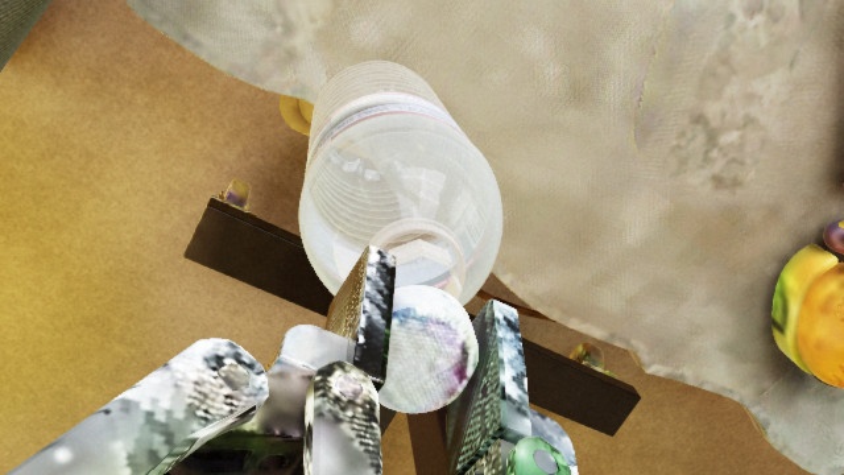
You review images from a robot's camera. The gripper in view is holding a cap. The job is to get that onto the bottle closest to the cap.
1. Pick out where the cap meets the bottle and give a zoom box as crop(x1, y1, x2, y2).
crop(310, 200, 530, 420)
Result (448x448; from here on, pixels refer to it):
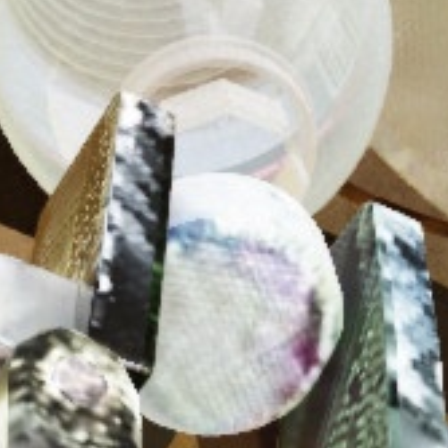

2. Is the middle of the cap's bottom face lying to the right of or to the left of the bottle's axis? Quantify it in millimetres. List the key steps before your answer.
Leading end at [211, 283], bottle at [224, 182]
Gap along the axis ≈ 22.8 mm
Pushed straight on, it lands at [191, 192]
Its miss has a component of 34.3 px to the left
Scale that way ≈ 8.03 px/mm
Offset = 34.3 / 8.03 = 4.3 mm
Answer: 4.3 mm left

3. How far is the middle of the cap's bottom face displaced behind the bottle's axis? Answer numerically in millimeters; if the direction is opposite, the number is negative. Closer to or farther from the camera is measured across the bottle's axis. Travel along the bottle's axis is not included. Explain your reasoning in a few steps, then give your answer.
Leading end at [211, 283], bottle at [224, 182]
Gap along the axis ≈ 22.8 mm
Pushed straight on, it lands at [191, 192]
Its miss has a component of 1.4 px away from the viewer
Scale that way ≈ 7.23 px/mm
Offset = 1.4 / 7.23 = 0.2 mm
Answer: 0.2

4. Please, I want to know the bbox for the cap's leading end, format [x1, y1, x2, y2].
[89, 172, 329, 389]

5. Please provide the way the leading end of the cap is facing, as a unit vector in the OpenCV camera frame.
[-0.11, -0.34, 0.93]

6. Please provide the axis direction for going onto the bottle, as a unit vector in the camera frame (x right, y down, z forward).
[-0.12, -0.37, 0.92]

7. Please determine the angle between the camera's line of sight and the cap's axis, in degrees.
29

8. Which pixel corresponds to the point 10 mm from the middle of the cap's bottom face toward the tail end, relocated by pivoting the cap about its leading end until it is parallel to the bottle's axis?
[221, 331]
